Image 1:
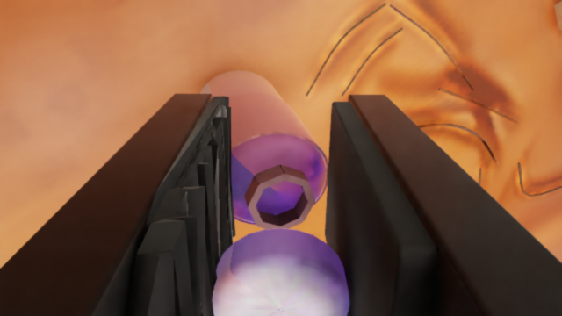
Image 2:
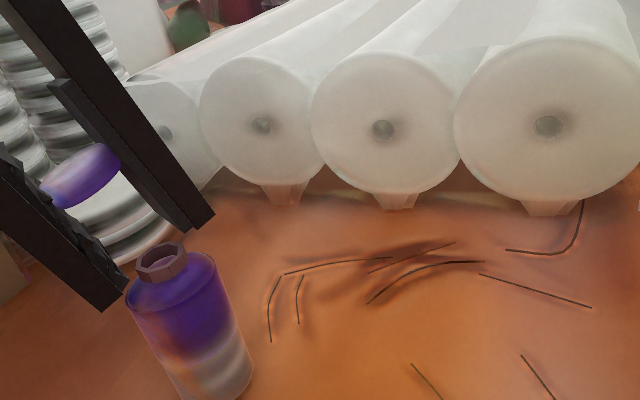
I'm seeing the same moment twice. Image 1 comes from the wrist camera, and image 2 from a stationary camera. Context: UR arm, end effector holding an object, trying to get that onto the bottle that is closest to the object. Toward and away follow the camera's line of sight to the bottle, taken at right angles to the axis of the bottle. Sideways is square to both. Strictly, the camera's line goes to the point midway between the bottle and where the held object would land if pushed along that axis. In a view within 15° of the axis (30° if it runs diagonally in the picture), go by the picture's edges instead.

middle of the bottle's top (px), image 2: (159, 256)
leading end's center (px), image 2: (91, 186)
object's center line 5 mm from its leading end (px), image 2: (76, 170)
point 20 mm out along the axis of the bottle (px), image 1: (314, 274)
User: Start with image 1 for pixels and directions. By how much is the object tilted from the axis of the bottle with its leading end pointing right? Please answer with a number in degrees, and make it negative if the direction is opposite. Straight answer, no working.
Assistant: 11
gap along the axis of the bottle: 23.8 mm
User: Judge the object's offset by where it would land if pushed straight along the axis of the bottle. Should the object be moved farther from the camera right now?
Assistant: Yes
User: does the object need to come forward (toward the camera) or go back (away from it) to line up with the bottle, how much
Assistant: back, 6.8 mm
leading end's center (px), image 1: (280, 273)
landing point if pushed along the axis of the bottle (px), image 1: (249, 186)
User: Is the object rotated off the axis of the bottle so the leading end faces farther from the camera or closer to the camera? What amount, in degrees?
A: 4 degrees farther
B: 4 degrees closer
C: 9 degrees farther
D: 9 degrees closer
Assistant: C
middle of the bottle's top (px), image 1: (282, 204)
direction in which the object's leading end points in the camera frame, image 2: [0.43, 0.73, 0.53]
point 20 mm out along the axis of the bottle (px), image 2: (129, 193)
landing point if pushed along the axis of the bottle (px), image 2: (130, 261)
